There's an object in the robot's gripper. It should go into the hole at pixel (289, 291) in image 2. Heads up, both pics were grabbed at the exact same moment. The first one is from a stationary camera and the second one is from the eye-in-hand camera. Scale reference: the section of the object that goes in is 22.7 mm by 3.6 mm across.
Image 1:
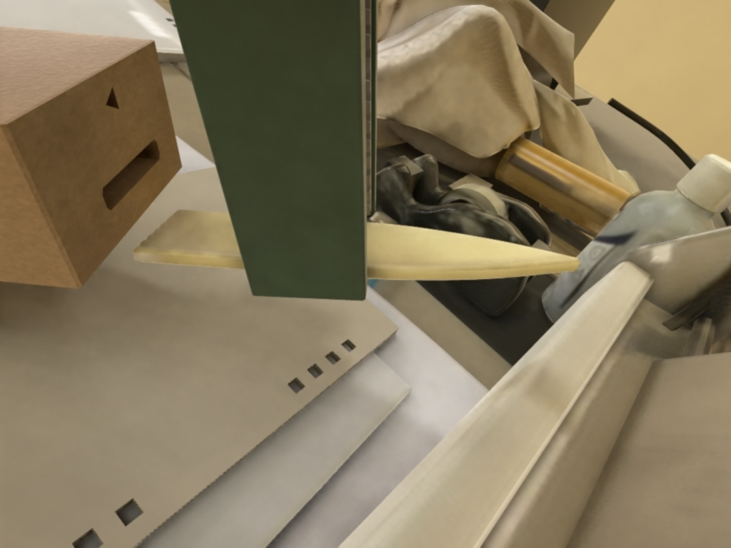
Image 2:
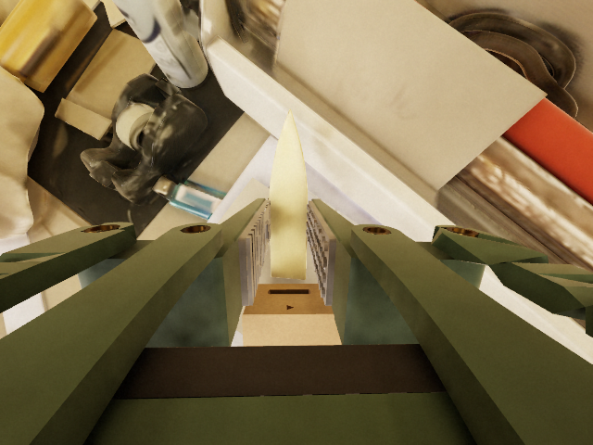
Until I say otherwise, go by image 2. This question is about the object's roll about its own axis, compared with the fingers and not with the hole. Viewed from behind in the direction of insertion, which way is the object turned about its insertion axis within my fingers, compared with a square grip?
Clockwise
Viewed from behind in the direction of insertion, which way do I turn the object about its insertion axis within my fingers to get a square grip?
Anticlockwise
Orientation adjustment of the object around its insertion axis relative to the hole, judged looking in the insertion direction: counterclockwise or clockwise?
counterclockwise
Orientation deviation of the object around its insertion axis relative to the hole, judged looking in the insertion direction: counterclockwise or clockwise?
clockwise
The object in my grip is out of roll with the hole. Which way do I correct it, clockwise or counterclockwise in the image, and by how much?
Counterclockwise, by 9°.
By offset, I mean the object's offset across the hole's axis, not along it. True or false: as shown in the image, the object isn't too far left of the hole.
False
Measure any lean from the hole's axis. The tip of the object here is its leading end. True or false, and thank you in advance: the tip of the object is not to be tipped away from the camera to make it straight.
True
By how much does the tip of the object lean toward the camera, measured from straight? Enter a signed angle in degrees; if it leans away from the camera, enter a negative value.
-2°
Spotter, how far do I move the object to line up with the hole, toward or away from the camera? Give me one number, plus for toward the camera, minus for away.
+16.4 mm
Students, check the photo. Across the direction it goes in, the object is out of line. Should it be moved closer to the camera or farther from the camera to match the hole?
Closer
